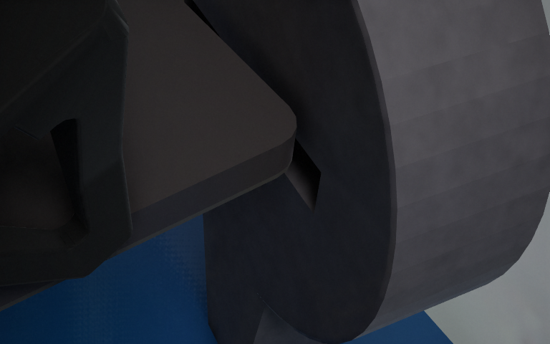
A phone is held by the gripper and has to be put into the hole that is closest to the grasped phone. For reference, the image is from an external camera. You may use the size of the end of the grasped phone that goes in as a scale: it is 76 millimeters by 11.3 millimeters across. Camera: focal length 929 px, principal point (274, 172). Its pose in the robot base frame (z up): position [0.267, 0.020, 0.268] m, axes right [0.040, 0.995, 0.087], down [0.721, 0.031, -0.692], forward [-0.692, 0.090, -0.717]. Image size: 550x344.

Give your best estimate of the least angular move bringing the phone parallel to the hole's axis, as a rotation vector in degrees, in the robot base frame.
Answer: [-1, 0, -8]
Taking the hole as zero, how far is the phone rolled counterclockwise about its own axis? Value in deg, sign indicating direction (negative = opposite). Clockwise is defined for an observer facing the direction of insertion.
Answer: -1
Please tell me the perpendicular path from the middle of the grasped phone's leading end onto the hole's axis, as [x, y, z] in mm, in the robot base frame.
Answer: [0.6, 0.3, -14.9]
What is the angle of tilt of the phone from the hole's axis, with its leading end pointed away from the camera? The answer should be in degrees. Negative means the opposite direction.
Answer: 6
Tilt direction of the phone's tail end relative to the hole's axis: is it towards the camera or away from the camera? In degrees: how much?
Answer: Towards, 6°
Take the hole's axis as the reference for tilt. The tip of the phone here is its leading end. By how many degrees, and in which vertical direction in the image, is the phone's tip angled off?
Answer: 6° up
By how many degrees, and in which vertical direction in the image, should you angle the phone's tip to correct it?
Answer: 6° down
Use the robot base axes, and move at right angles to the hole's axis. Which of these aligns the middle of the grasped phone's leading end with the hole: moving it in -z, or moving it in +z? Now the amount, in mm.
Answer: -z, 15 mm
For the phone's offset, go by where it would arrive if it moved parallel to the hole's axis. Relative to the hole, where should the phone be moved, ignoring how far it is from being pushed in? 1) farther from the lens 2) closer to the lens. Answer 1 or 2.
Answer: 1
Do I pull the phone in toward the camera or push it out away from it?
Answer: Push it out away from the camera, 10 mm.
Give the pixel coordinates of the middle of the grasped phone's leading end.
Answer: (219, 55)
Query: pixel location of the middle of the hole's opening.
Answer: (244, 93)
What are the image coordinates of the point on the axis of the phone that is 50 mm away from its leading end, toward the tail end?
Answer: (39, 126)
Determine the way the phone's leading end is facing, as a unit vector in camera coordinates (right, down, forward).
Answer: [0.80, -0.38, 0.45]
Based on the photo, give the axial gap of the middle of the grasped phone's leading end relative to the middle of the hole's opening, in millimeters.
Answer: 8 mm
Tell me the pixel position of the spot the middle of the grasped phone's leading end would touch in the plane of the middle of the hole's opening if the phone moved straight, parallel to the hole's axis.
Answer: (246, 48)
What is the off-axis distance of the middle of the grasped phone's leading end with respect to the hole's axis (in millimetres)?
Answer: 15 mm
